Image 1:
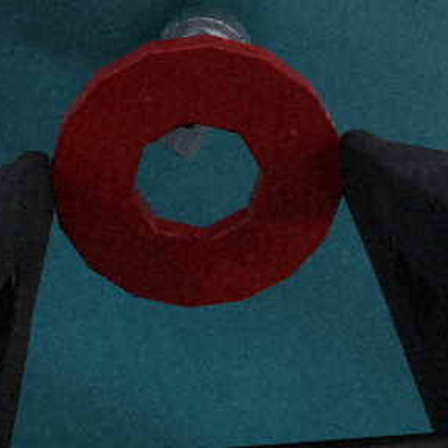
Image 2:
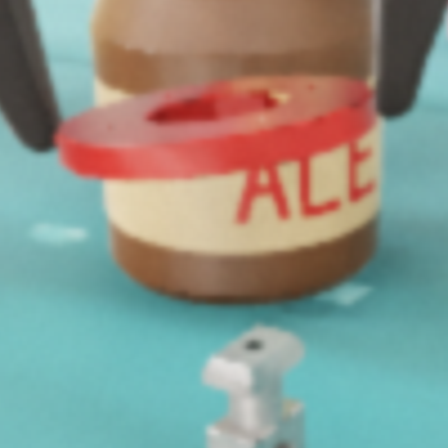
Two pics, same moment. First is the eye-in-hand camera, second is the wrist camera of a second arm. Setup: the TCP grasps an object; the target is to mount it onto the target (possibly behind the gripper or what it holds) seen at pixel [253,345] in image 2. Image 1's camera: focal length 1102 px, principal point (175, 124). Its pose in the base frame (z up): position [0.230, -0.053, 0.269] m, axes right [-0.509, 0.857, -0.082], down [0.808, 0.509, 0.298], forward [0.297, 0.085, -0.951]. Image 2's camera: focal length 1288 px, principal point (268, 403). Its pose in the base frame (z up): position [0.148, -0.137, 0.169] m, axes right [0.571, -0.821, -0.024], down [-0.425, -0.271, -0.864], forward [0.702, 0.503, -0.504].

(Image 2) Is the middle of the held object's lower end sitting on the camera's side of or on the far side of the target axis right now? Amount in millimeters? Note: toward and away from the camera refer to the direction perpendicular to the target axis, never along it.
Camera's side, 2.1 mm

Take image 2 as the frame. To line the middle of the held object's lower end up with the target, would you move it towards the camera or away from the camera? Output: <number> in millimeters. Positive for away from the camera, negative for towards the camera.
2.1

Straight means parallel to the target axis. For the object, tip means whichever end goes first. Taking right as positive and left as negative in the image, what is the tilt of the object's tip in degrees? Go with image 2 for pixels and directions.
5°

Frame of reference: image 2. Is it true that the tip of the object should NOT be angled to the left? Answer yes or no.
no

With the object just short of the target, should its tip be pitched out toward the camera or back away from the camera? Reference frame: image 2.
Back away from the camera

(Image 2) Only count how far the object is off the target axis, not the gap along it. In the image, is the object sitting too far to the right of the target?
No

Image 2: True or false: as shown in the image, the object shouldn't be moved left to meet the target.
True
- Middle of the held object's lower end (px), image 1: (196, 169)
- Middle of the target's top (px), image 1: (188, 120)
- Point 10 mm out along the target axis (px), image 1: (184, 138)
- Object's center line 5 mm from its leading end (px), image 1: (197, 184)
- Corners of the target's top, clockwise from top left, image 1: (188, 79), (225, 101), (187, 160), (151, 139)
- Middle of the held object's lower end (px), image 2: (219, 141)
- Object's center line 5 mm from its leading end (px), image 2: (214, 105)
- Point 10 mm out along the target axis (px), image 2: (251, 285)
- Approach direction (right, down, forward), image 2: [0.02, 0.86, 0.50]
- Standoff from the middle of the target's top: 32.9 mm
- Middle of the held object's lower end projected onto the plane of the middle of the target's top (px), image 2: (228, 352)
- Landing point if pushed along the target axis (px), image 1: (208, 107)

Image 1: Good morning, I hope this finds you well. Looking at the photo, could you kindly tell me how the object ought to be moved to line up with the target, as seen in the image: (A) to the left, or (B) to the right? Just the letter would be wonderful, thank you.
A
